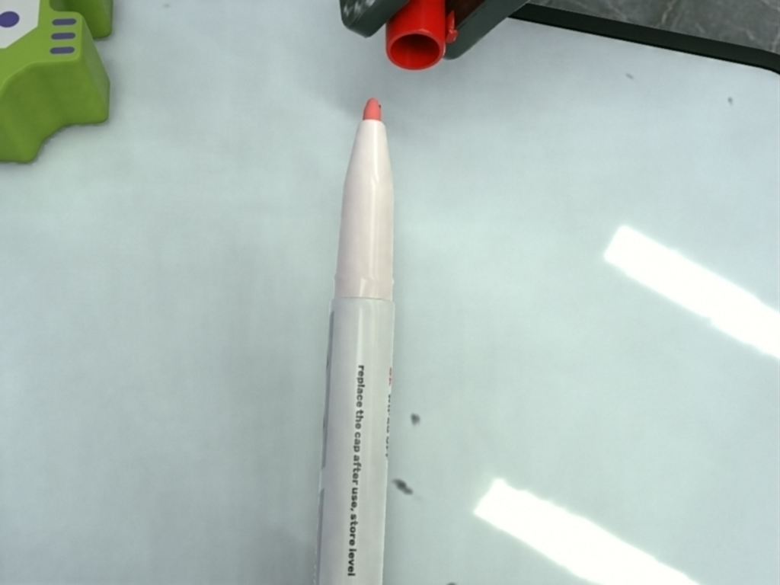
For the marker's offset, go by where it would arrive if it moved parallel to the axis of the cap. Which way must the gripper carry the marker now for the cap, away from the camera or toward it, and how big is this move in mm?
Away from the camera, 6.6 mm.
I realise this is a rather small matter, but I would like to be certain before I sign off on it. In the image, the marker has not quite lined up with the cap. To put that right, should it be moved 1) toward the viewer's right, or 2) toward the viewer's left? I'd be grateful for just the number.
1
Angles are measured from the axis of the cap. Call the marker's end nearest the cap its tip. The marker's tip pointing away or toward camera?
toward
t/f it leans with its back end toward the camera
false
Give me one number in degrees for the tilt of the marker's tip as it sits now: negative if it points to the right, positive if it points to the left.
-2°
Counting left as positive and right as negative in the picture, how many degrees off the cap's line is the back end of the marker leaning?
2°
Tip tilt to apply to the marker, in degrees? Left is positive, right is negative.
+2°
